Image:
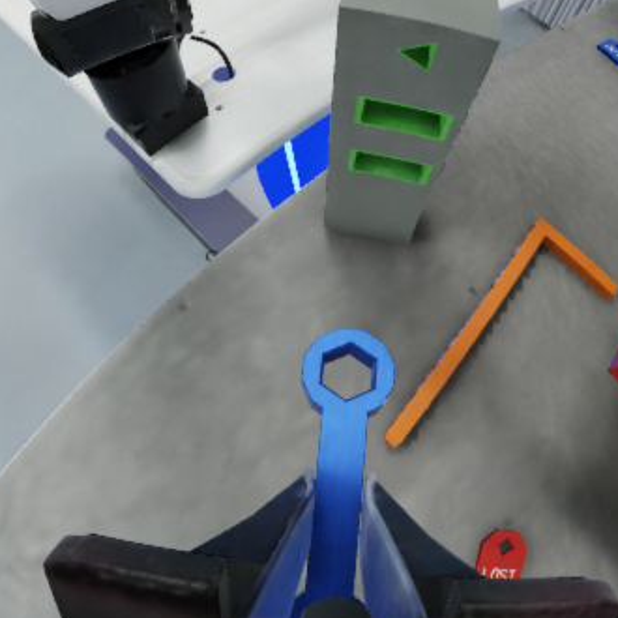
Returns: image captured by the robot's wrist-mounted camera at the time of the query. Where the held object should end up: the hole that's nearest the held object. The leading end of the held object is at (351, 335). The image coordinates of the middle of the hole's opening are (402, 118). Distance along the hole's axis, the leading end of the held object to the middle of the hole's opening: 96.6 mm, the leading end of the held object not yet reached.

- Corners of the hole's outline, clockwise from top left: (364, 98), (447, 116), (438, 138), (360, 122)
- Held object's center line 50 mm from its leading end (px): (338, 486)
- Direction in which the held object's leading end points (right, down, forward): [0.09, -0.94, 0.33]
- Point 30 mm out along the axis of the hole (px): (394, 173)
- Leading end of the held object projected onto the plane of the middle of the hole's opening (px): (388, 116)
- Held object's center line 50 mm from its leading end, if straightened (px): (324, 484)
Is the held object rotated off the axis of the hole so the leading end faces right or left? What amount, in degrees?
Left, 4.8°
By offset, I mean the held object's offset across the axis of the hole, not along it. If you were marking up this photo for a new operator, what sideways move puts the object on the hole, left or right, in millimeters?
Right, 6 mm
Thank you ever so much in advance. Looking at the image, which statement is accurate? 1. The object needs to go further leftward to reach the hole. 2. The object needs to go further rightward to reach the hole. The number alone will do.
2
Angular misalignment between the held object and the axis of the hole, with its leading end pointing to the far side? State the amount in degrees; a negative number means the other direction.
9.3
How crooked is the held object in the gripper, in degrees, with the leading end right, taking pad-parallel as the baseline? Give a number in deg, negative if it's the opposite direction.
-0.2
